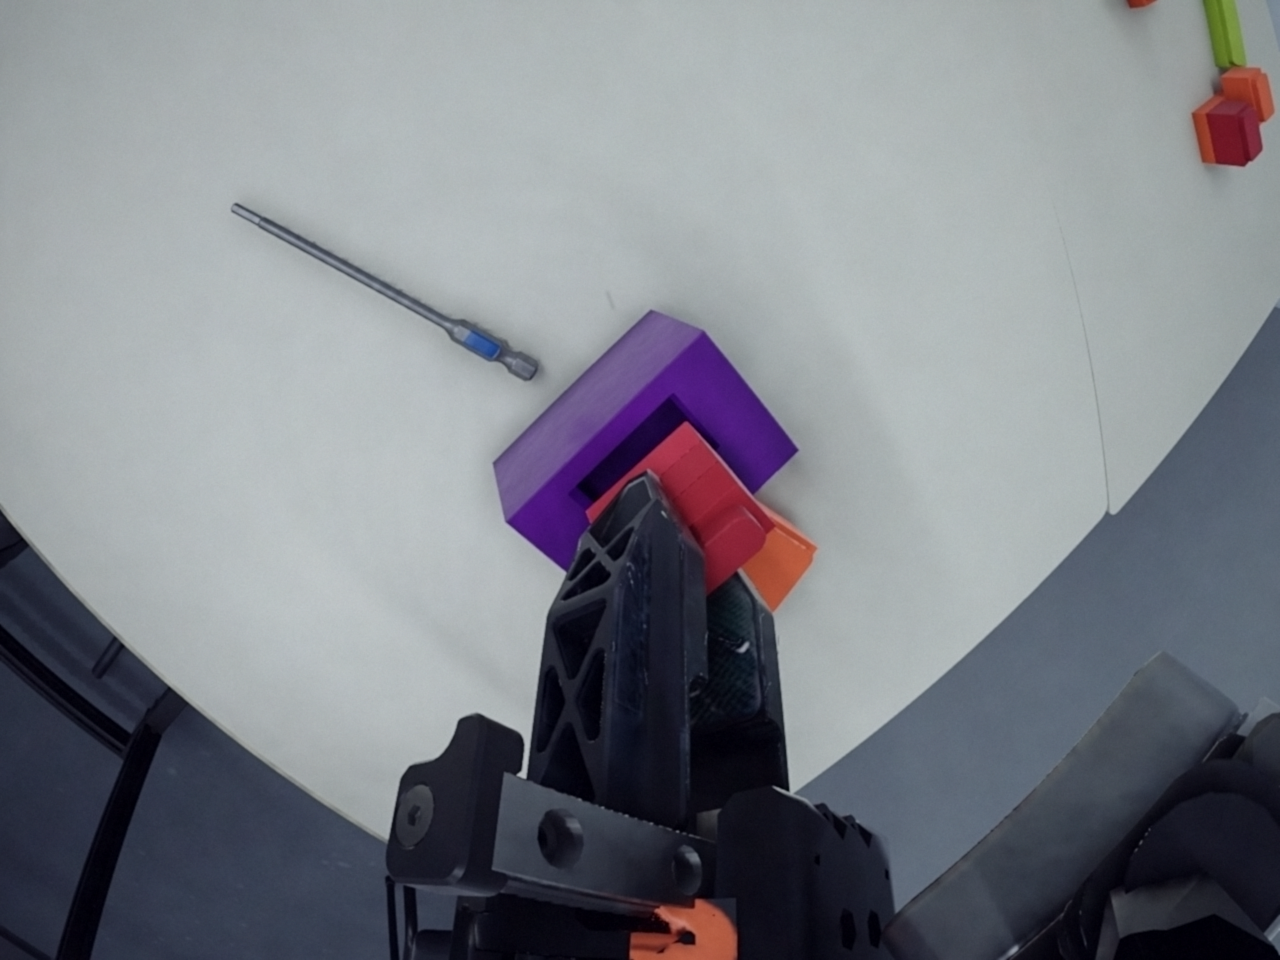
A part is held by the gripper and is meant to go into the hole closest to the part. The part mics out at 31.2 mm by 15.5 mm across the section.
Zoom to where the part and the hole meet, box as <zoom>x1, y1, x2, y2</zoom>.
<zoom>500, 370, 770, 640</zoom>
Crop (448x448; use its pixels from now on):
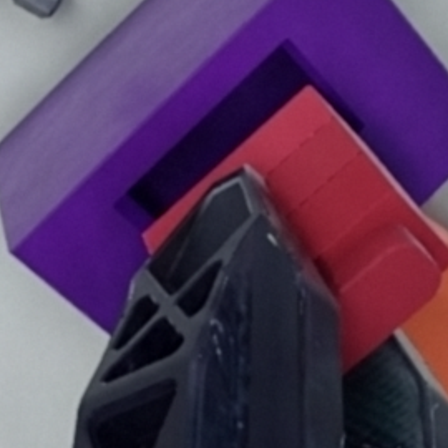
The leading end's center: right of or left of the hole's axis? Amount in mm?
Left, 0.5 mm
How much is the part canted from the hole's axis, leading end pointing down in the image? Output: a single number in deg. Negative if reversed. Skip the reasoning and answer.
-8
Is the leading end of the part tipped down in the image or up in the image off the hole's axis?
Up
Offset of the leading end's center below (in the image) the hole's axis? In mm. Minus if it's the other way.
+0.6
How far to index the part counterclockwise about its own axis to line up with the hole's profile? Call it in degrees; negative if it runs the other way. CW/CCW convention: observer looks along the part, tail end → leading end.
-1
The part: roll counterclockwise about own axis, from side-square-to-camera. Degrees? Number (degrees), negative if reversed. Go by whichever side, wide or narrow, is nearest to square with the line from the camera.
+13
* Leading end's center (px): (257, 192)
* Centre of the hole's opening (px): (241, 164)
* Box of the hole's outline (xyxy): [111, 36, 366, 285]
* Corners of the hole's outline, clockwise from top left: (111, 206), (287, 36), (366, 125), (199, 285)
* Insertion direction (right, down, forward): [-0.28, -0.36, 0.89]
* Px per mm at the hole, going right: 6.5
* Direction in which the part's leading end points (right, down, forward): [-0.28, -0.49, 0.82]
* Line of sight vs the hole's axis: 27°
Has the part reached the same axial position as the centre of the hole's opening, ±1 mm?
No
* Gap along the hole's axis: 9.3 mm
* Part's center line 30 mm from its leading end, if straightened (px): (336, 288)
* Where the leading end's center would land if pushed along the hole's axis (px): (238, 168)
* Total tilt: 8°
